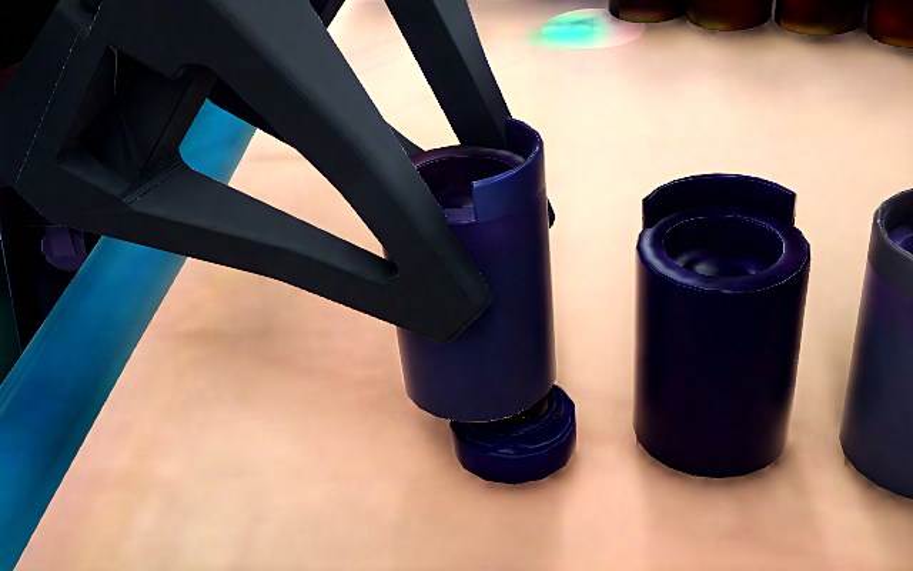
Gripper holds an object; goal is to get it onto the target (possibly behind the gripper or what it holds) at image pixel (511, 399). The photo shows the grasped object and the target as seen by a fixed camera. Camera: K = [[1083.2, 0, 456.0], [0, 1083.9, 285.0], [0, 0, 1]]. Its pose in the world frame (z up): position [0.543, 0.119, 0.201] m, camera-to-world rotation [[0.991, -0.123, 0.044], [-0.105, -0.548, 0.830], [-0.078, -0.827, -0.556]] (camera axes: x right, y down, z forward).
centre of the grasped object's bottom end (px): (480, 374)
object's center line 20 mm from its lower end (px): (471, 289)
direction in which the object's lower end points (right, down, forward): [0.10, 0.84, 0.53]
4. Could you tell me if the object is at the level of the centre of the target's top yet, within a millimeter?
no
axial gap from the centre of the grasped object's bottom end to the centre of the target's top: 3.5 mm
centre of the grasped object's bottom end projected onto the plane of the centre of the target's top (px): (481, 388)
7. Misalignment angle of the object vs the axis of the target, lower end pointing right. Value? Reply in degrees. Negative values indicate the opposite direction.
1
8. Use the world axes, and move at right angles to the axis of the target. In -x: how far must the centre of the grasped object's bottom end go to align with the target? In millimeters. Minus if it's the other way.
-5.4
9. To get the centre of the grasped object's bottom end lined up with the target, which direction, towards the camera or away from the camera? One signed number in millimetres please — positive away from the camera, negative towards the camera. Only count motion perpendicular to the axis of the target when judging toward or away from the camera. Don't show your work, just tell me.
-4.1
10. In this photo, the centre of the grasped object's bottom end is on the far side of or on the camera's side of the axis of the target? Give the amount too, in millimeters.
4.1 mm to the far side
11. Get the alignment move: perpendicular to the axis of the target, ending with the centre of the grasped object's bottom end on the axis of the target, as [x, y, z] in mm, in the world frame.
[5.4, -4.6, 0.0]
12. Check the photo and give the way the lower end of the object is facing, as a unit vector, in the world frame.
[0.02, -0.03, -1.00]
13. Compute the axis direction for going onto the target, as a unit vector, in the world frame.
[0.00, 0.00, -1.00]
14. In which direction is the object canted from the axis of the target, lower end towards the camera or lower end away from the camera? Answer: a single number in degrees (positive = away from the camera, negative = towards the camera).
-1
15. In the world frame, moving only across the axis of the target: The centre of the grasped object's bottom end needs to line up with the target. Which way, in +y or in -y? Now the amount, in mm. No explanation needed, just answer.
4.6 mm -y
